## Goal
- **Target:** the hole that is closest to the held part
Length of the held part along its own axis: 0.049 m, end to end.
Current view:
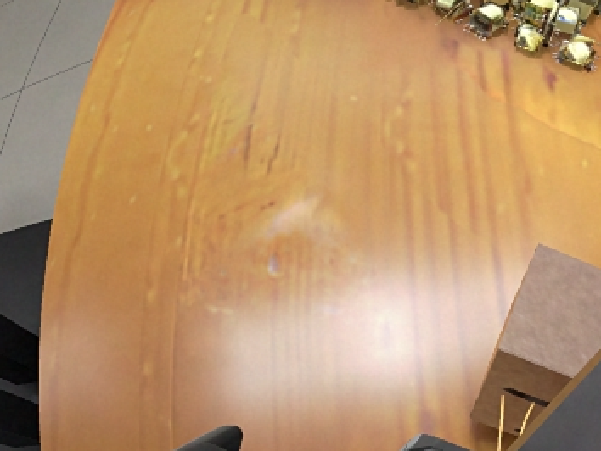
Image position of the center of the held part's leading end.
(536, 403)
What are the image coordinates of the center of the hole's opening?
(537, 401)
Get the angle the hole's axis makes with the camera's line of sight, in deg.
61 degrees
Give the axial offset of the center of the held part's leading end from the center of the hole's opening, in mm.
1.1 mm
